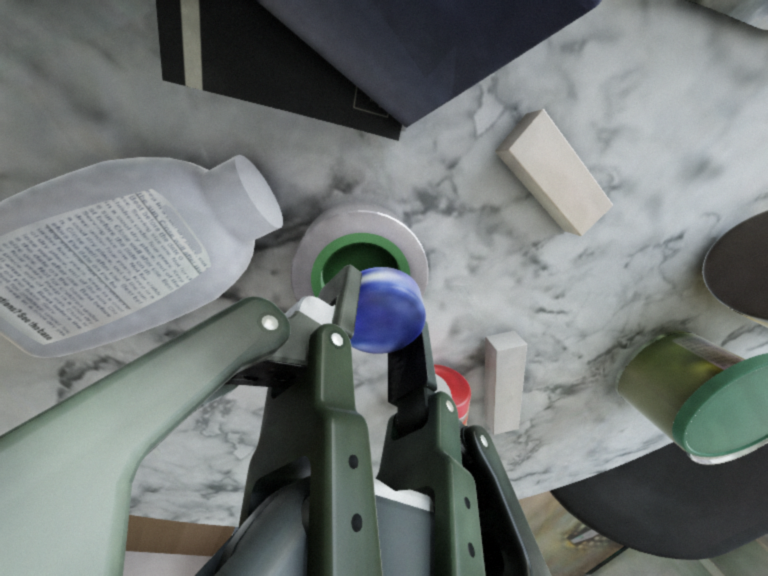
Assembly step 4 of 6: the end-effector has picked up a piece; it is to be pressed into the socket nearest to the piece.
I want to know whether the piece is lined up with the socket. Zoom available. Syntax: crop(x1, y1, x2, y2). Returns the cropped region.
crop(270, 160, 480, 370)
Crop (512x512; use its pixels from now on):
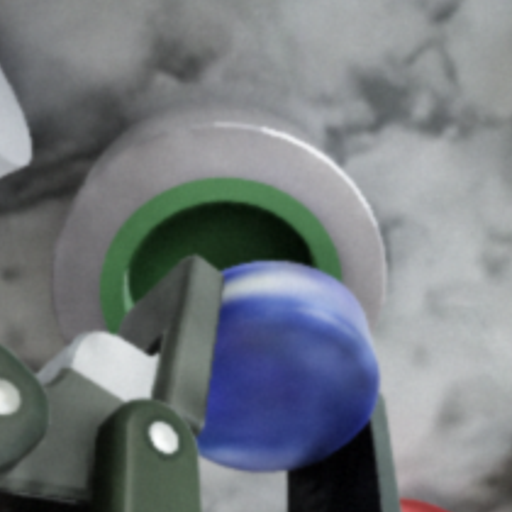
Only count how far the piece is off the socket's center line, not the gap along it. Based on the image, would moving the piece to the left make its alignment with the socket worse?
No
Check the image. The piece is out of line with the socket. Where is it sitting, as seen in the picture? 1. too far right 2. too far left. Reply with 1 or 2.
1
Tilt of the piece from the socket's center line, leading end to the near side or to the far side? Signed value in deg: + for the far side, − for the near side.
-8
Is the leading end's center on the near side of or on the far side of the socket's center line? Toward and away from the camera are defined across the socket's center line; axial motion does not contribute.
Far side
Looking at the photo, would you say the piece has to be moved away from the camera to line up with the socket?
No
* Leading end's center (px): (268, 345)
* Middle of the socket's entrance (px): (223, 295)
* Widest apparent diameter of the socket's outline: 197 px
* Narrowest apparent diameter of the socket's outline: 177 px
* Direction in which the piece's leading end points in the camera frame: [-0.06, -0.56, 0.83]
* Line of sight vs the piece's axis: 37 degrees
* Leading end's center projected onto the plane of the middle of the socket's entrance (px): (257, 304)
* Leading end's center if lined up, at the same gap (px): (229, 336)
